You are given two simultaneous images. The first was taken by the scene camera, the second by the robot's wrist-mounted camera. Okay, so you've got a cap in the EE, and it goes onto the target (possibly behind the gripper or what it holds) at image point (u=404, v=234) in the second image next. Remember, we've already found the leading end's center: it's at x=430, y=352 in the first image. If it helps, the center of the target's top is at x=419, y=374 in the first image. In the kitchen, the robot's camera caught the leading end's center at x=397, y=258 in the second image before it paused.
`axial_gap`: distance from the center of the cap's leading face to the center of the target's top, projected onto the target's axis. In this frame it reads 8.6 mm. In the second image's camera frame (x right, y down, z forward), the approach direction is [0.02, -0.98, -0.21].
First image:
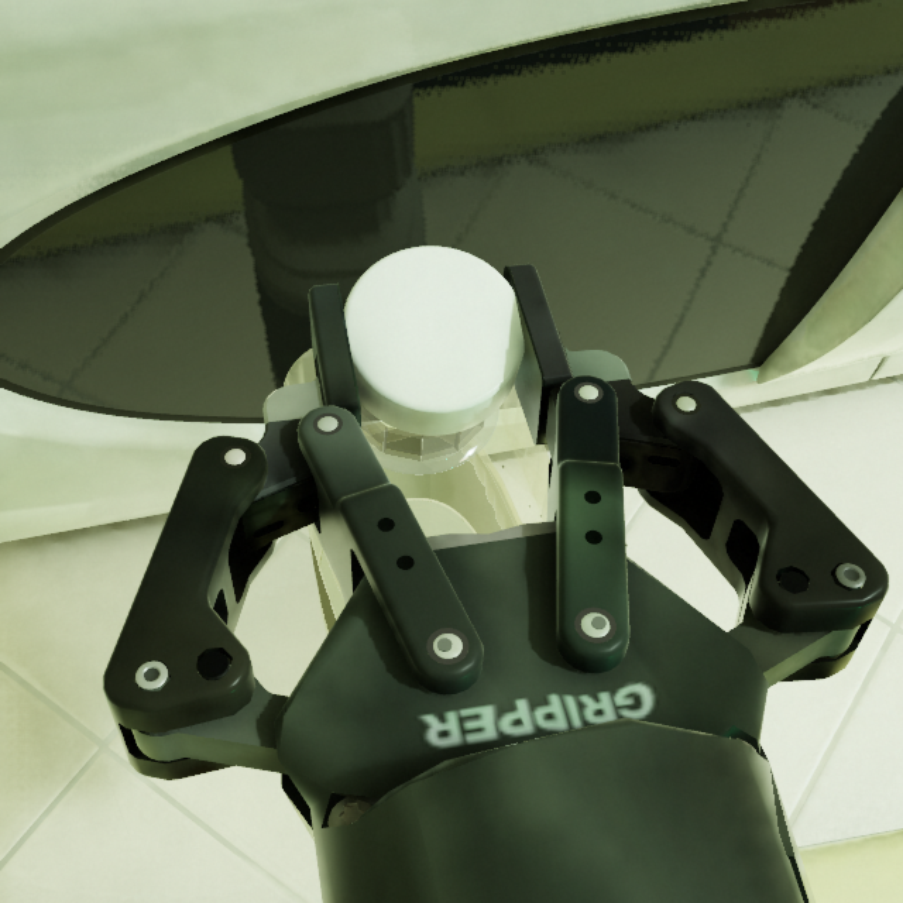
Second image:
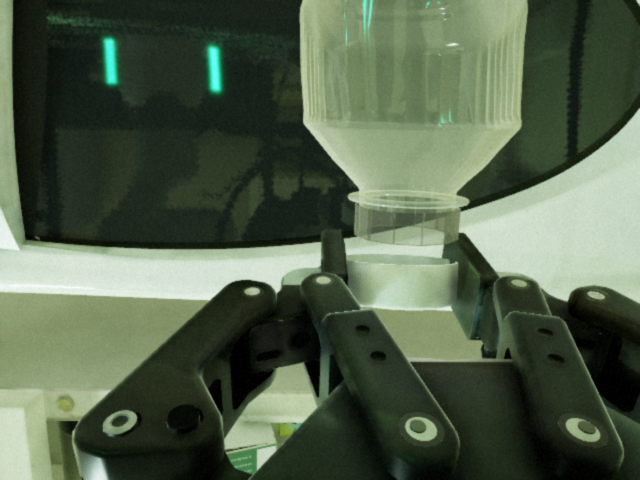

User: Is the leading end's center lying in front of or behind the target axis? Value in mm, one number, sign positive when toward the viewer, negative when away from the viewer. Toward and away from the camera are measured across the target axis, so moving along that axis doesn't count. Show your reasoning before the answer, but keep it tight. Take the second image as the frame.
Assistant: The second image: leading end at x=397, y=258, target at x=404, y=234
The first image: leading end at x=430, y=352, target at x=419, y=374
Let g be the gap along the axis, d the offset away from the second image's camera, and s the offset to the right in the second image
s ≈ -2.1 mm
In the second image it looks 8.5 mm out along the axis: 0.98 g - 0.19 d = 8.5
In the first image it looks 5.1 mm out along the axis: 0.55 g + 0.76 d - 0.34 s = 5.1
Solving: g = 8.6 mm, d = -0.4 mm
Answer: 0.4
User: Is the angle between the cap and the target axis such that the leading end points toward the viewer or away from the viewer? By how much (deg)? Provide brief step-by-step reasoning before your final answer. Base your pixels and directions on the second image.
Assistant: Leading end at x=397, y=258
10 mm back along its center line: x=395, y=288
If it were straight, that would be at x=395, y=286
The difference has a component of 1.4 px toward the viewer
At about 0.89 px/mm, that's 1.4 / 0.89 = 1.6 mm
Its tail end leans asin(1.6 / 10) = 9° that way, so its leading end points away from the viewer
Answer: away, 9 degrees
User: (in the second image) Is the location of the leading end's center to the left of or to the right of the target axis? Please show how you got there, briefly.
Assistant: Leading end at x=397, y=258, target at x=404, y=234
Gap along the axis ≈ 8.6 mm
Pushed straight on, it lands at x=398, y=234
Its miss has a component of 6.3 px to the left
Scale that way ≈ 3.01 px/mm
Offset = 6.3 / 3.01 = 2.1 mm
Answer: left
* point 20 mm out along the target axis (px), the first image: x=422, y=323
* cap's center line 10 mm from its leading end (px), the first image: x=433, y=333
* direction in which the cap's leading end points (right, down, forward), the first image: [-0.10, 0.35, 0.93]
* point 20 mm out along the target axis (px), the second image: x=401, y=290
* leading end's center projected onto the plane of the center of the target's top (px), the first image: x=428, y=373
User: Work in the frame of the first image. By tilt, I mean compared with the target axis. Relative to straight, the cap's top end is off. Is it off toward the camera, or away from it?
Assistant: toward
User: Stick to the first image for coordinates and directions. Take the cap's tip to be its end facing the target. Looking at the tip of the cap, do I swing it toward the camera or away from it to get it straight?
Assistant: Toward
